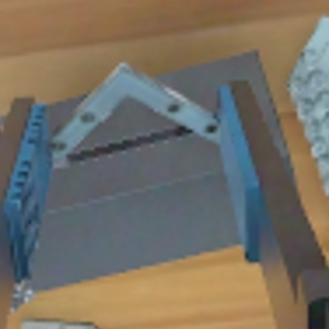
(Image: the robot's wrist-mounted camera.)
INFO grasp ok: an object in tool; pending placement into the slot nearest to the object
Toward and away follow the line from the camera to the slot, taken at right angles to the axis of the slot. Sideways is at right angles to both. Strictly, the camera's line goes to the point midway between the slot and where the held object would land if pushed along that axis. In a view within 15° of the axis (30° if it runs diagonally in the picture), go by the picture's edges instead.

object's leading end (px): (138, 153)
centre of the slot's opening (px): (140, 141)
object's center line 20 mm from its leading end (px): (129, 104)
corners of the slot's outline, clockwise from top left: (65, 154), (215, 117), (217, 127), (65, 165)
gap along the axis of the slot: 19.9 mm
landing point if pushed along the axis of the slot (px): (155, 191)
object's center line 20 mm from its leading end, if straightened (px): (117, 109)
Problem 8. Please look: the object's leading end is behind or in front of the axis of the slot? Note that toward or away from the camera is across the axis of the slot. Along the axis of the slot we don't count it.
in front
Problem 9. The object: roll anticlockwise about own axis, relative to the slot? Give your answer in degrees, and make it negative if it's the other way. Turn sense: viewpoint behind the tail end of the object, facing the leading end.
-1
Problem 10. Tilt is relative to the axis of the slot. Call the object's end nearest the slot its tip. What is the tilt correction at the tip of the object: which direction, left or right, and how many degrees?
Right, 10°
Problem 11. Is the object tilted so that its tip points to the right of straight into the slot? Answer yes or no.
no
